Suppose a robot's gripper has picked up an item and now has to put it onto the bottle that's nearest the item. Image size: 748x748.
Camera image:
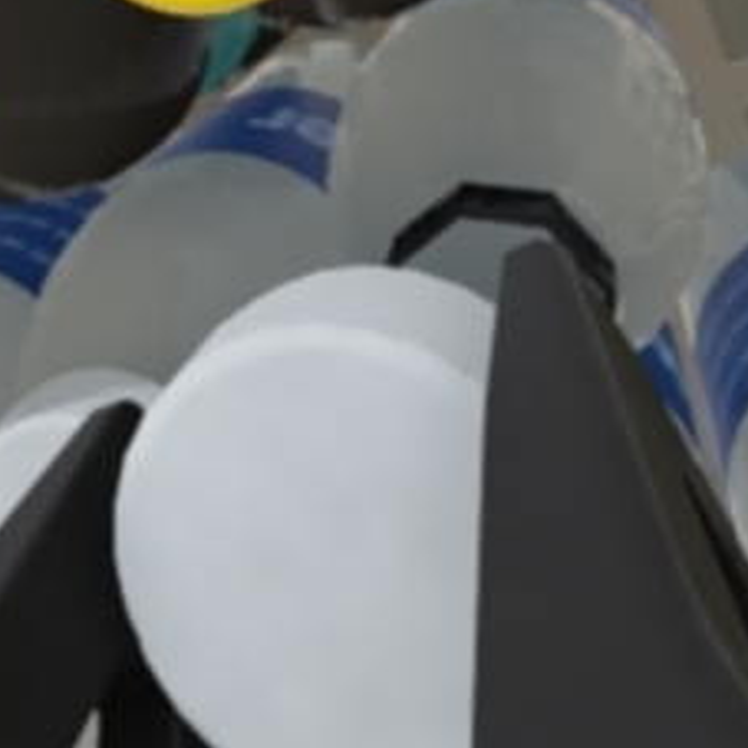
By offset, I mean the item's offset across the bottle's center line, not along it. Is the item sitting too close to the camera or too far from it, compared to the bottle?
Too close

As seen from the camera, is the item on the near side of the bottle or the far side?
near

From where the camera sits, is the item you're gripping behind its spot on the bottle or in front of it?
In front

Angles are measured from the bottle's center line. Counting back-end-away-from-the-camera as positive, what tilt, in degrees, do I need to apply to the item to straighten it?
3 degrees

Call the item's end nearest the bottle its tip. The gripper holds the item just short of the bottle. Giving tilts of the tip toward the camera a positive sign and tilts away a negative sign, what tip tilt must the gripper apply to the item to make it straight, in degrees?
+3°

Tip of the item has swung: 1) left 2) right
2

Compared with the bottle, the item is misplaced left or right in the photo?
Left

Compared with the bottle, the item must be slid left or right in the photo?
Right

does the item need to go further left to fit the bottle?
no
